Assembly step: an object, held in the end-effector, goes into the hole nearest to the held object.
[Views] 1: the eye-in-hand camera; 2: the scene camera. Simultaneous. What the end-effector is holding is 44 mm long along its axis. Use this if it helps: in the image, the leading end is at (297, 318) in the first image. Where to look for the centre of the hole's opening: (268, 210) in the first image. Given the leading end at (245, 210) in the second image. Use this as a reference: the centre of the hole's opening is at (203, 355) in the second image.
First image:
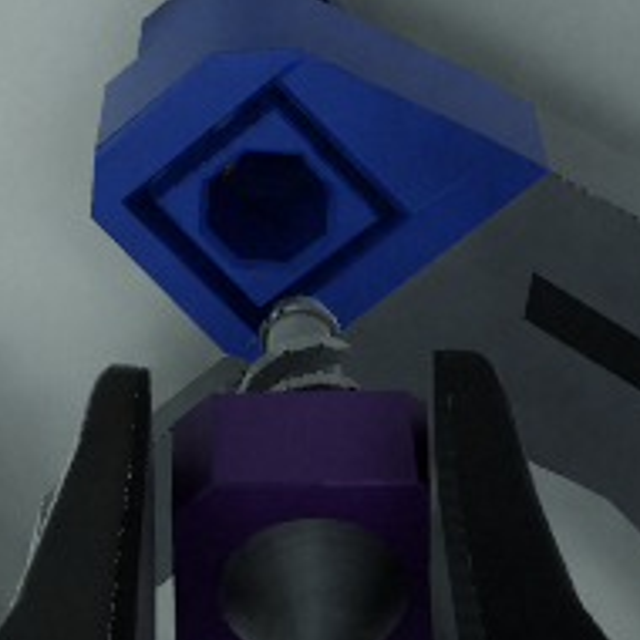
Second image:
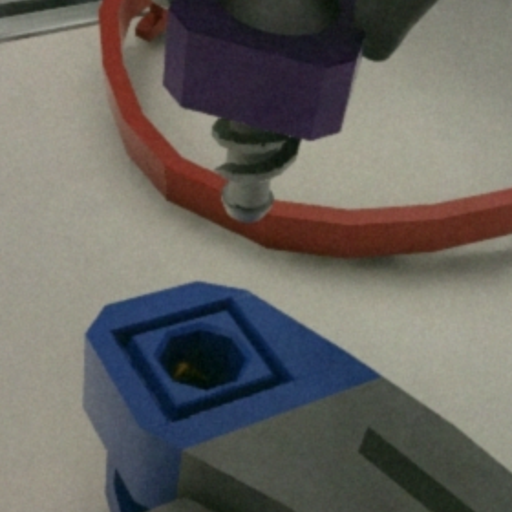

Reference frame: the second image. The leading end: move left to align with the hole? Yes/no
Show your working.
Leading end at (245, 210), hole at (203, 355)
Gap along the axis ≈ 26.1 mm
Pushed straight in, it lands at (225, 347)
Its miss has a component of 21.1 px right
Scale that way ≈ 6.79 px/mm
Offset = 21.1 / 6.79 = 3.1 mm
Answer: yes
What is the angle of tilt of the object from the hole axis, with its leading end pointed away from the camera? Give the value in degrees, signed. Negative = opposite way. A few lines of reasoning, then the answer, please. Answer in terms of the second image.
If it were straight, the object would be seen about 53° from end-on
It's seen about 46° from end-on
Its tail end leans 53 - 46 = 7° toward the camera, so its leading end points away from the camera
Answer: 7
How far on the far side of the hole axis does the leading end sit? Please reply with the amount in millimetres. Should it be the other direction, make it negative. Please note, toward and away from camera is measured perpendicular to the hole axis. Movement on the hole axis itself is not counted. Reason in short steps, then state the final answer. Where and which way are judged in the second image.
The second image: leading end at (245, 210), hole at (203, 355)
The first image: leading end at (297, 318), hole at (268, 210)
Let g be the gap along the axis, d the offset away from the second image's camera, and s the offset to the right in the second image
s ≈ 3.1 mm
In the second image it looks 20.2 mm out along the axis: 0.71 g + 0.7 d - 0.01 s = 20.2
In the first image it looks 9.3 mm out along the axis: 0.45 g - 0.88 d - 0.15 s = 9.3
Solving: g = 26.2 mm, d = 2.3 mm
Answer: 2.3
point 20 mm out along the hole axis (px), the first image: (267, 310)
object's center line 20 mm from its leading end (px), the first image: (306, 467)
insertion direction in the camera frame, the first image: [0.03, -0.41, 0.91]
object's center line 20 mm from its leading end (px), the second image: (263, 95)
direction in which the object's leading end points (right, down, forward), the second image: [-0.25, 0.68, 0.69]
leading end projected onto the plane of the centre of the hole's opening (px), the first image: (295, 185)
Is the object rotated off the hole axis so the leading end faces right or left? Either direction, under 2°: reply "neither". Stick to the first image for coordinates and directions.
neither
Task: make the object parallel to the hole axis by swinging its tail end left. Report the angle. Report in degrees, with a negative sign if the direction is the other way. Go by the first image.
2
